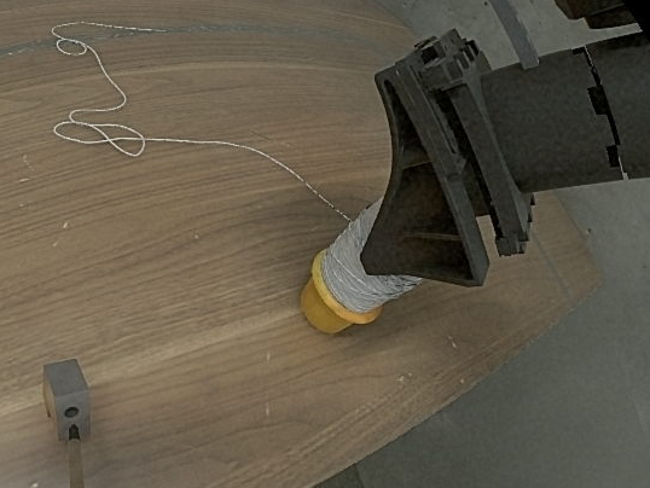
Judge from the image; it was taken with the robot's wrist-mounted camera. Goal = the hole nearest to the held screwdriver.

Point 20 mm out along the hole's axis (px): (82, 443)
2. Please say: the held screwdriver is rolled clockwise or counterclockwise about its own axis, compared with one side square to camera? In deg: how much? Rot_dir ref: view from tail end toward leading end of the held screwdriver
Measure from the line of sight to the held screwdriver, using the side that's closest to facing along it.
Unclear from this view: probably between 9° clockwise and 25° counterclockwise. I'd look again from closer, or from another side.
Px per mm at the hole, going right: 2.1
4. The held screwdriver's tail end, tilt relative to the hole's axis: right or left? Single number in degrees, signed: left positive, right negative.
10
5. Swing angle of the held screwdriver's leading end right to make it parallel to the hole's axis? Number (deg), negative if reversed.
-10
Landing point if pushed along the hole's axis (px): (72, 421)
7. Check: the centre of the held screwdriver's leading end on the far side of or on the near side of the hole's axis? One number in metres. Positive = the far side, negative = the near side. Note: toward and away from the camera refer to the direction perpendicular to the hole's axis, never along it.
0.0064
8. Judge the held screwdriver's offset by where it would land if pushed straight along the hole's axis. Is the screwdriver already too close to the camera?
No
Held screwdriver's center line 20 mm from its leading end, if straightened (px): (84, 456)
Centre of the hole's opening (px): (71, 412)
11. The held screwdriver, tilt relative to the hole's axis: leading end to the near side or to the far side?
Far side
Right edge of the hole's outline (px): (78, 409)
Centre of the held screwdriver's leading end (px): (73, 425)
